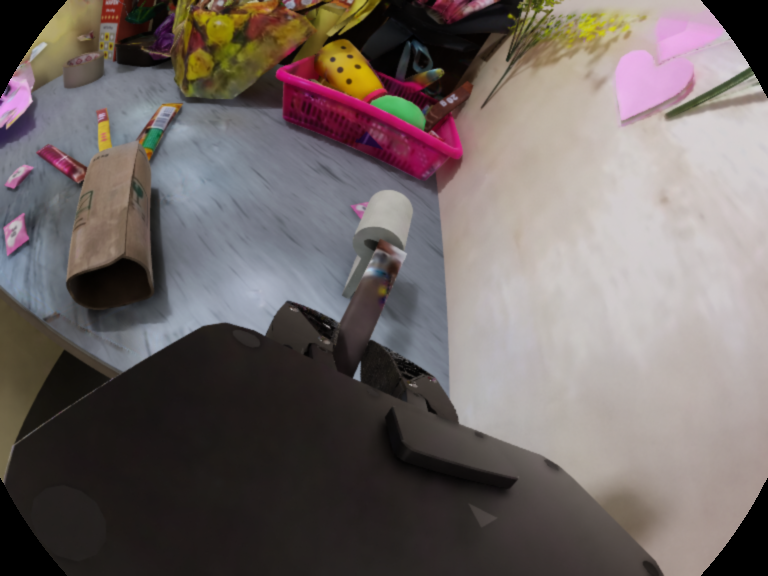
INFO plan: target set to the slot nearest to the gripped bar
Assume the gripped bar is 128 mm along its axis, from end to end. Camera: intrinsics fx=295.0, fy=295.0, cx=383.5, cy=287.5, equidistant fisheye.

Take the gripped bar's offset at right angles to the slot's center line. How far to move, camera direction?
8.2 mm away from the camera.
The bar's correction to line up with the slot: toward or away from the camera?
Away
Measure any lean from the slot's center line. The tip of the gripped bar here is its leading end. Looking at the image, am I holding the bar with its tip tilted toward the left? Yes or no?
No
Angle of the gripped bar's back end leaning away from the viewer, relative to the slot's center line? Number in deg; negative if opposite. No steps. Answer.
+11.5
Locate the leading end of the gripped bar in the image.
[393, 246]
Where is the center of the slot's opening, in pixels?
[377, 247]
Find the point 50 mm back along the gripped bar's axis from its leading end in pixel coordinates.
[366, 304]
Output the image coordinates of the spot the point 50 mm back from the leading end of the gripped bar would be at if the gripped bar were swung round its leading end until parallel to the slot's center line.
[379, 299]
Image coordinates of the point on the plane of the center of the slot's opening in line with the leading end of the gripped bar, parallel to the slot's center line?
[394, 243]
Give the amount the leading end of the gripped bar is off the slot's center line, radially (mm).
13.6 mm
